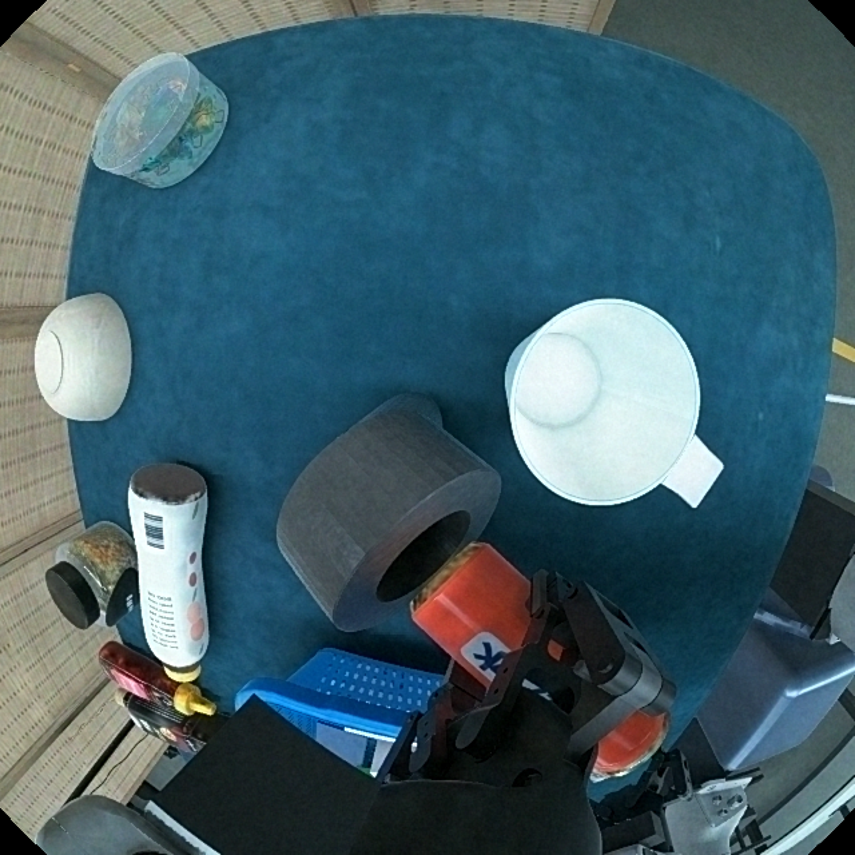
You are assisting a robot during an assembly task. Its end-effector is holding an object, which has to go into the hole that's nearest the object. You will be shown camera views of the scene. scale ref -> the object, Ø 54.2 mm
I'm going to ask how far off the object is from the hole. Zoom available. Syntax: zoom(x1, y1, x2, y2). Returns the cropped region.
zoom(310, 415, 750, 855)
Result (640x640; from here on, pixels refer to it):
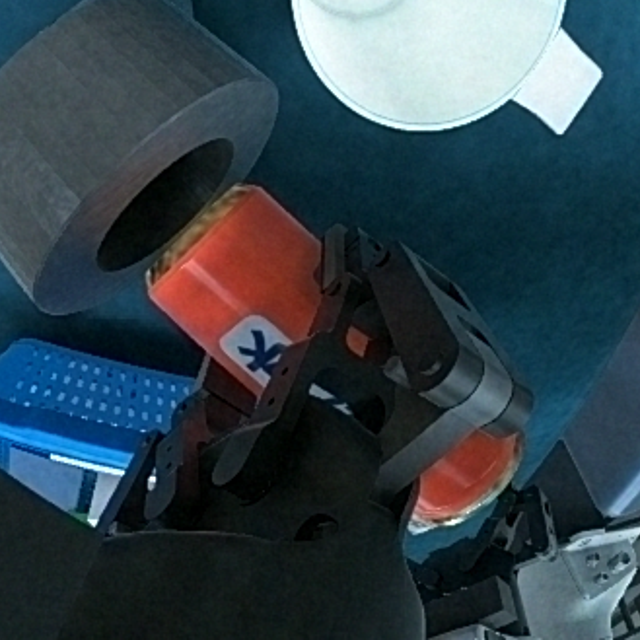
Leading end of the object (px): [191, 229]
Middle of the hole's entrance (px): [168, 208]
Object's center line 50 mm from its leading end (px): [294, 324]
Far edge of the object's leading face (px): [192, 230]
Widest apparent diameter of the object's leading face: 135 px
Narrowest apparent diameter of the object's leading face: 5 px
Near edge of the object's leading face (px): [190, 227]
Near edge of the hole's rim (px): [145, 185]
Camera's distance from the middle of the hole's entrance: 18.7 cm
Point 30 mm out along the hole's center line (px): [235, 272]
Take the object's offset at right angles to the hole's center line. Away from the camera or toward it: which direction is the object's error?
Away from the camera.
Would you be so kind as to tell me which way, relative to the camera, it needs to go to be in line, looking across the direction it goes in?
Toward the camera
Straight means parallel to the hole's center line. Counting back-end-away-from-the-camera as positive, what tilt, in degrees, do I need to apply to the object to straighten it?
-13 degrees
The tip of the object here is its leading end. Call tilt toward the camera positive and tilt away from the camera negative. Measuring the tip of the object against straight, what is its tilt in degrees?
+13°
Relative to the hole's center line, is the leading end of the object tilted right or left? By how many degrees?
0°
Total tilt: 13°
